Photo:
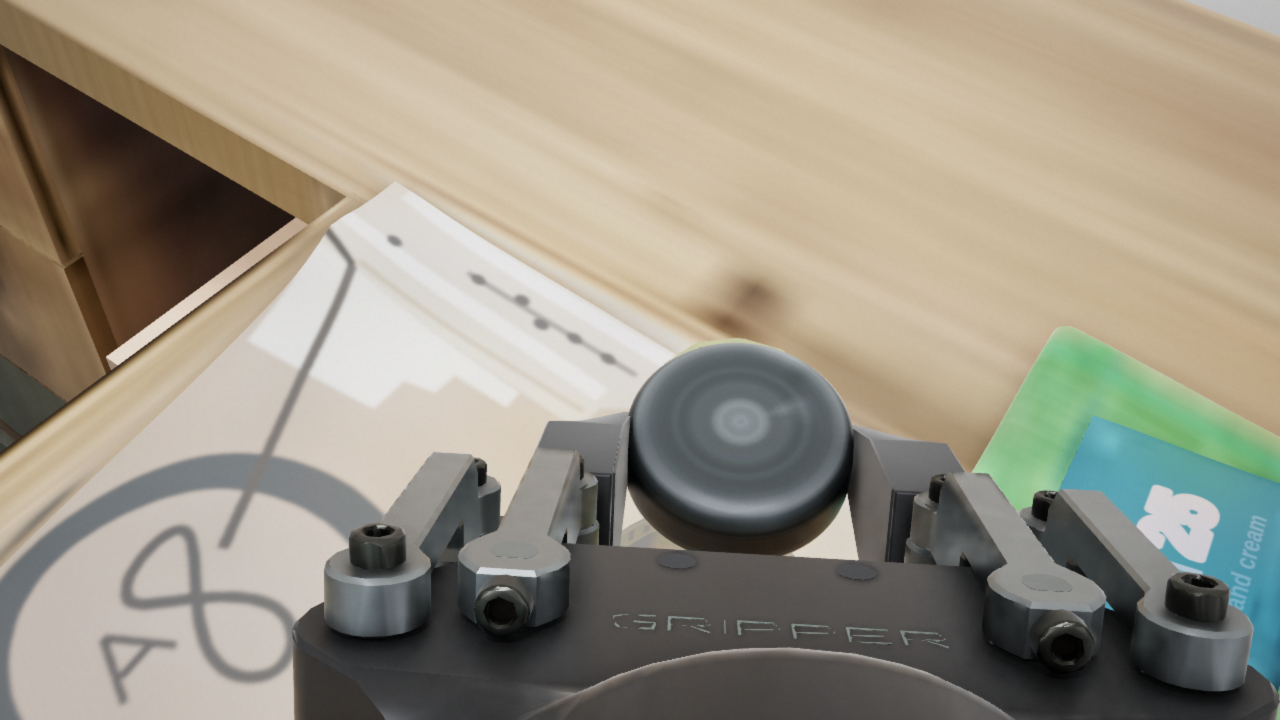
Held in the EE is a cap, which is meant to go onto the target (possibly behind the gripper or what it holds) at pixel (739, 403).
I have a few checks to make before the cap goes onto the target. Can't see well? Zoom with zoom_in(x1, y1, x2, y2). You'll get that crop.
zoom_in(350, 110, 960, 720)
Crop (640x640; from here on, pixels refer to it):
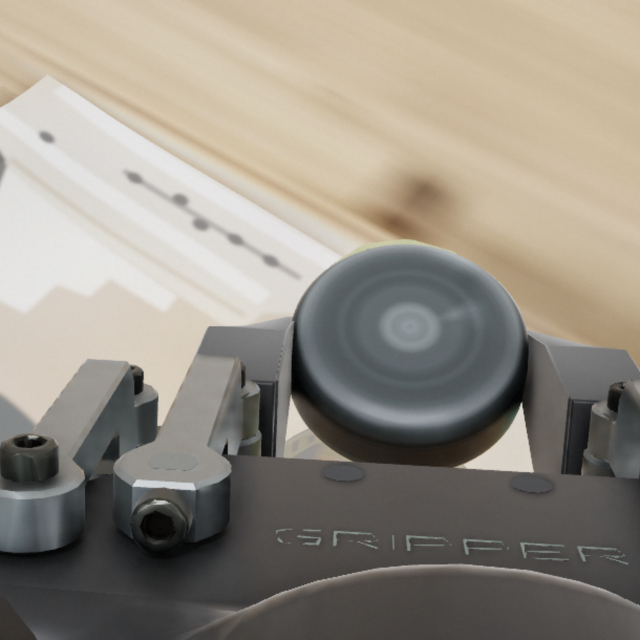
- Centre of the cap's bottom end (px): (405, 372)
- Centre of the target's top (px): (408, 308)
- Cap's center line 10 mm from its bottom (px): (408, 338)
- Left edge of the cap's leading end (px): (289, 352)
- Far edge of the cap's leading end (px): (422, 281)
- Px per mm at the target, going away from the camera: 4.1
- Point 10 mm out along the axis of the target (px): (415, 273)
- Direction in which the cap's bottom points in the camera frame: [0.00, 0.63, 0.78]
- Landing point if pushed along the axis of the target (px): (399, 401)
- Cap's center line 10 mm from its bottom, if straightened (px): (412, 337)
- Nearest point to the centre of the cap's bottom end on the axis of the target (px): (414, 277)
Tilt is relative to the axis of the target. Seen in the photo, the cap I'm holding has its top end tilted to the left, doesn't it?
Yes
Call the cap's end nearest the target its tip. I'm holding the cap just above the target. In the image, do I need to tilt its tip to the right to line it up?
No
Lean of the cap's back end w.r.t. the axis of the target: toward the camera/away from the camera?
Toward
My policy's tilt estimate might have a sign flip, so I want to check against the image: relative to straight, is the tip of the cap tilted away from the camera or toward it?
The tip is tilted away from the camera.
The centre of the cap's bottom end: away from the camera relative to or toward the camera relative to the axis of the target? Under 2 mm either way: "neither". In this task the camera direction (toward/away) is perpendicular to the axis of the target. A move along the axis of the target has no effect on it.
Toward
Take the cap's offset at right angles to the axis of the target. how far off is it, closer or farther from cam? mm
closer, 22 mm
